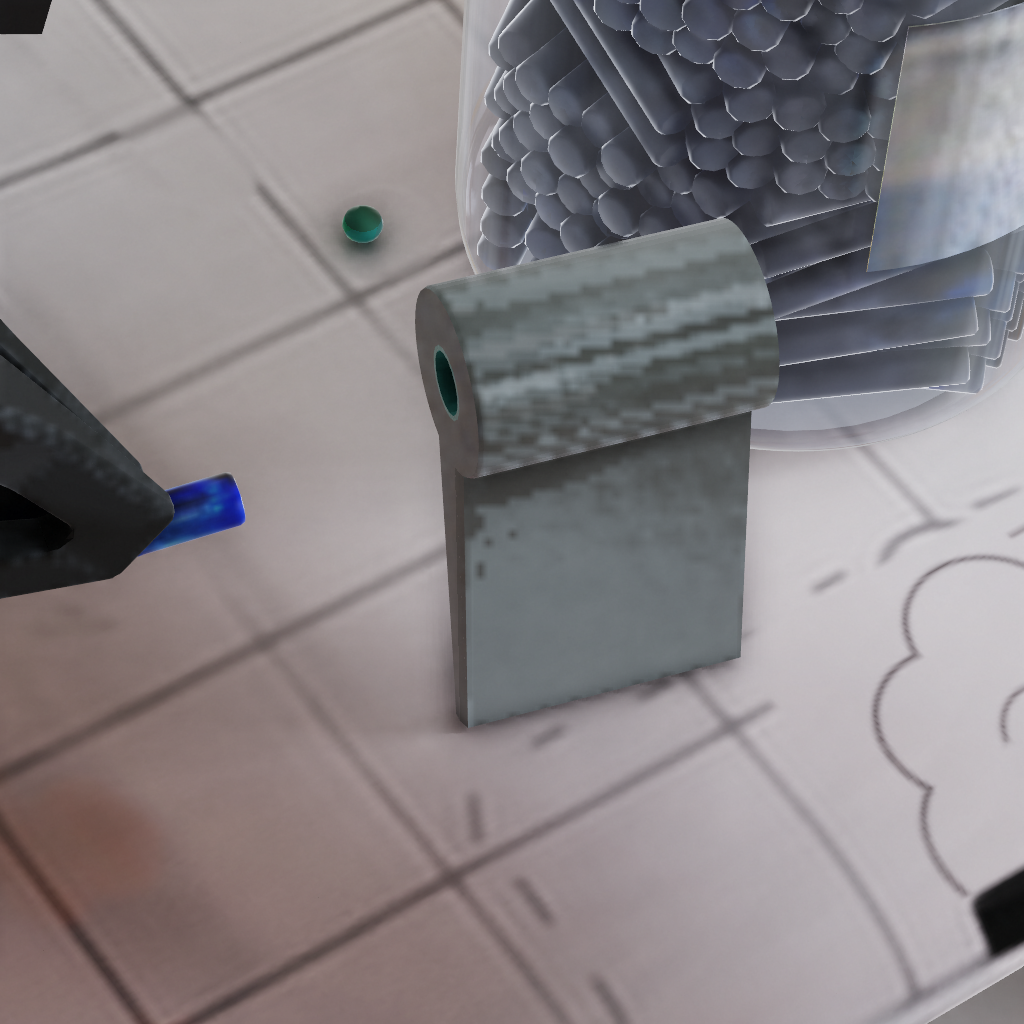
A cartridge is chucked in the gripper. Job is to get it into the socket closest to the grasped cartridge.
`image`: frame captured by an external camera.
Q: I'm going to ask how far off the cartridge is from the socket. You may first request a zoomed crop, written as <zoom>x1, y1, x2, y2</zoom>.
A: <zoom>150, 210, 570, 630</zoom>
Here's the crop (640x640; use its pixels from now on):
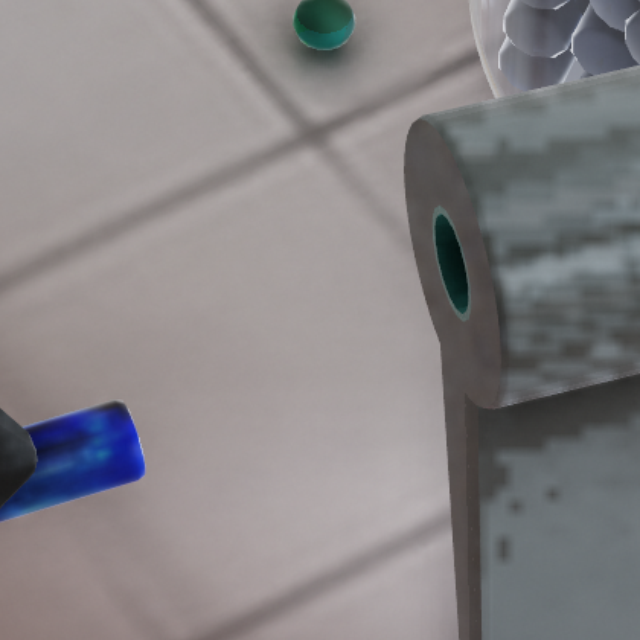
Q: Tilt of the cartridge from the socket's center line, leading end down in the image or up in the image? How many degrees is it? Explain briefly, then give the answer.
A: Leading end at [135, 437]
10 mm back along its center line: [25, 470]
If it were straight, that would be at [25, 463]
The difference has a component of 6.6 px down in the image
At about 11.51 px/mm, that's 6.6 / 11.51 = 0.6 mm
Its tail end leans asin(0.6 / 10) = 3° that way, so its leading end points up in the image
Final answer: up, 3 degrees
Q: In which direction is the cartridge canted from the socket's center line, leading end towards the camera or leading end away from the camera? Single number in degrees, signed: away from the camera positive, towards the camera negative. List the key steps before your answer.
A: If it were straight, the cartridge would be seen about 79° from end-on
It's seen about 84° from end-on
Its tail end leans 84 - 79 = 5° away from the camera, so its leading end points towards the camera
Final answer: -5
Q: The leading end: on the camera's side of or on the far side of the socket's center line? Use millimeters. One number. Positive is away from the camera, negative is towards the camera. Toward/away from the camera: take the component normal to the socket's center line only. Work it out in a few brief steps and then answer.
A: Leading end at [135, 437], socket at [451, 263]
Gap along the axis ≈ 30.5 mm
Pushed straight in, it lands at [465, 357]
Its miss has a component of 8.4 px away from the camera
Scale that way ≈ 2.7 px/mm
Offset = 8.4 / 2.7 = 3.1 mm
Final answer: 3.1
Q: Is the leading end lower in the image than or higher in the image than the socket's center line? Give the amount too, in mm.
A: lower, 8.3 mm
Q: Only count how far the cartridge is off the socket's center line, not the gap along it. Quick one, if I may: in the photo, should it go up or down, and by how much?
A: Up, 8.3 mm
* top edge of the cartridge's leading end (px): [123, 396]
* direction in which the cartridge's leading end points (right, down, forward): [0.94, -0.29, 0.16]
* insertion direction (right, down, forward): [0.94, -0.23, 0.25]
